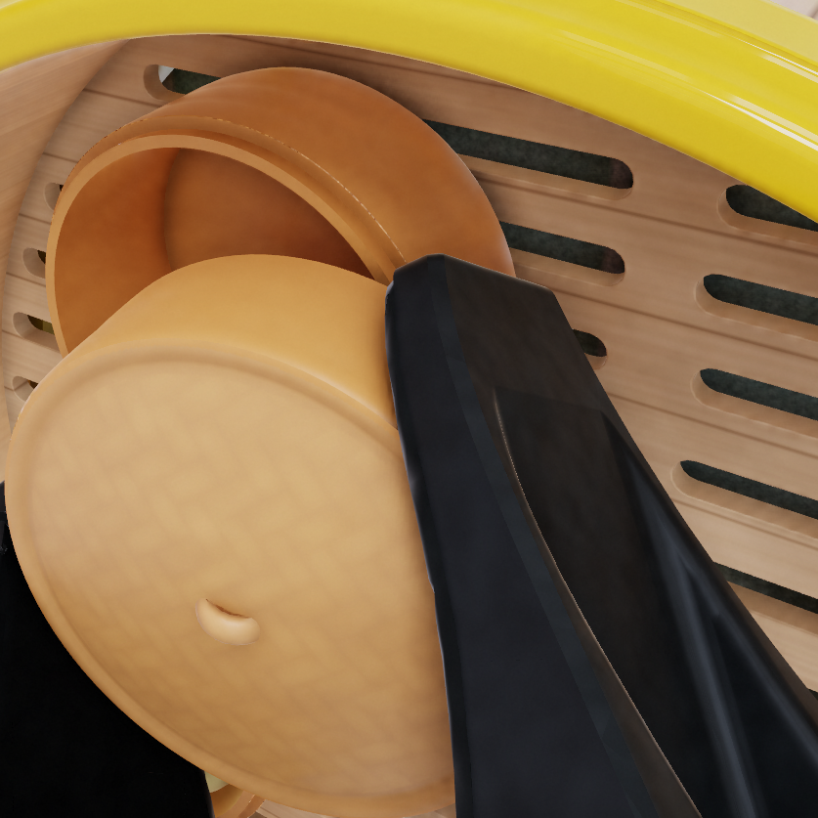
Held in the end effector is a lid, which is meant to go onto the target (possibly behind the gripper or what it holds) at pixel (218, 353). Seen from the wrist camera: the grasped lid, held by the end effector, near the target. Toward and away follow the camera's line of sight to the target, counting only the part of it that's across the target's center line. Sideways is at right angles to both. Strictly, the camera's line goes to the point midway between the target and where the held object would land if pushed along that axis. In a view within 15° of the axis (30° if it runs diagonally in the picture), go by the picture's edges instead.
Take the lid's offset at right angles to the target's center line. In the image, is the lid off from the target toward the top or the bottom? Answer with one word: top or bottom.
bottom
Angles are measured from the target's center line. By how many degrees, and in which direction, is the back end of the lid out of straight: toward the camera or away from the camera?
4.1°, toward the camera
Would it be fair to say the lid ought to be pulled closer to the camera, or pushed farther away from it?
pushed
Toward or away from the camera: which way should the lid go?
Away from the camera
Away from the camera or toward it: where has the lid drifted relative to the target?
Toward it
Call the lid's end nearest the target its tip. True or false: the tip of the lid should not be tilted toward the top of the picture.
True
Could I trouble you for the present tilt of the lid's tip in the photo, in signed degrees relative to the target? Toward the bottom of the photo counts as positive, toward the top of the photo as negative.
-6.0°
